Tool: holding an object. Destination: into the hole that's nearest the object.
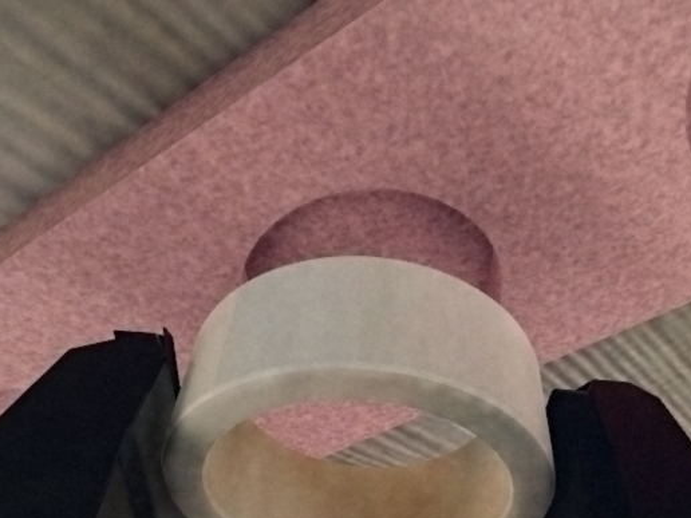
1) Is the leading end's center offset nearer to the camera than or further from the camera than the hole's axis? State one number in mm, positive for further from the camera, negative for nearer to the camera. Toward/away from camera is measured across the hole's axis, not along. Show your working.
Leading end at (368,389), hole at (373,300)
Gap along the axis ≈ 33.4 mm
Pushed straight in, it lands at (355,217)
Its miss has a component of 83.9 px nearer to the camera
Scale that way ≈ 4.82 px/mm
Offset = 83.9 / 4.82 = 17.4 mm
So: -17.4

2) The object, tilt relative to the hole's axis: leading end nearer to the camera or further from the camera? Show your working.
If it were straight, the object would be seen about 51° from end-on
It's seen about 50° from end-on
Its rear end leans 51 - 50 = 1° nearer to the camera, so its leading end points further from the camera
So: further

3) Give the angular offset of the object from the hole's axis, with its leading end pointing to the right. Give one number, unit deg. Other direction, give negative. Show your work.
Leading end at (368,389)
10 mm back along its center line: (363,459)
If it were straight, that would be at (373,460)
The difference has a component of 10.2 px to the left
At about 9.17 px/mm, that's 10.2 / 9.17 = 1.1 mm
Its rear end leans asin(1.1 / 10) = 6° that way, so its leading end points to the right
So: 6

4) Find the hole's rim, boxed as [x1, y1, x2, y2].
[240, 189, 501, 382]

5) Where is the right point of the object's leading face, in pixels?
(539,389)

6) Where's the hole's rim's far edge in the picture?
(380,383)

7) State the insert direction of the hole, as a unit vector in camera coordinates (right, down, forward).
[-0.10, -0.77, 0.63]

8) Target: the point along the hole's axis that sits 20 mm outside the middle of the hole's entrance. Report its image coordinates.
(382,391)

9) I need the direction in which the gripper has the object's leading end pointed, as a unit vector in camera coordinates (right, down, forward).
[0.02, -0.75, 0.66]
